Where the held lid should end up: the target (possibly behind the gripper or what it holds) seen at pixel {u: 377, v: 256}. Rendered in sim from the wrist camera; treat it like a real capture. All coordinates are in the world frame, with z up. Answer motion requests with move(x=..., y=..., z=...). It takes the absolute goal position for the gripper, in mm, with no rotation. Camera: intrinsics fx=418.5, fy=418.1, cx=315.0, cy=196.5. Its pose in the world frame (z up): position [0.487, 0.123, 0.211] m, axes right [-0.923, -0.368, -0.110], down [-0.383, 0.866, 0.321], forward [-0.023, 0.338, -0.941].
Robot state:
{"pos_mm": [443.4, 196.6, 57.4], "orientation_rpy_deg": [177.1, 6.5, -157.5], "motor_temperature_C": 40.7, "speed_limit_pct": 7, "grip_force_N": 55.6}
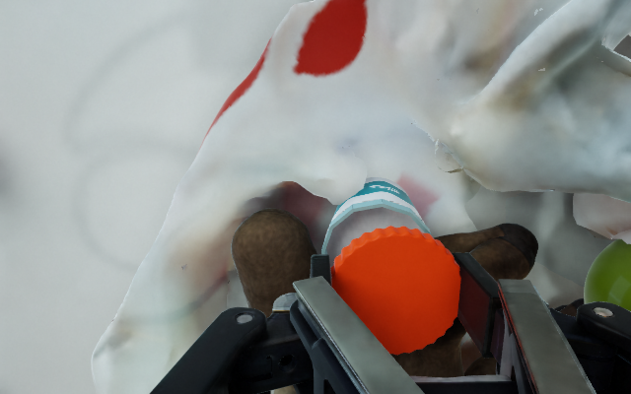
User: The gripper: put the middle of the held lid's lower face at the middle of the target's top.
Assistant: move(x=451.8, y=191.0, z=48.3)

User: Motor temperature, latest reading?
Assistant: 40.7 C
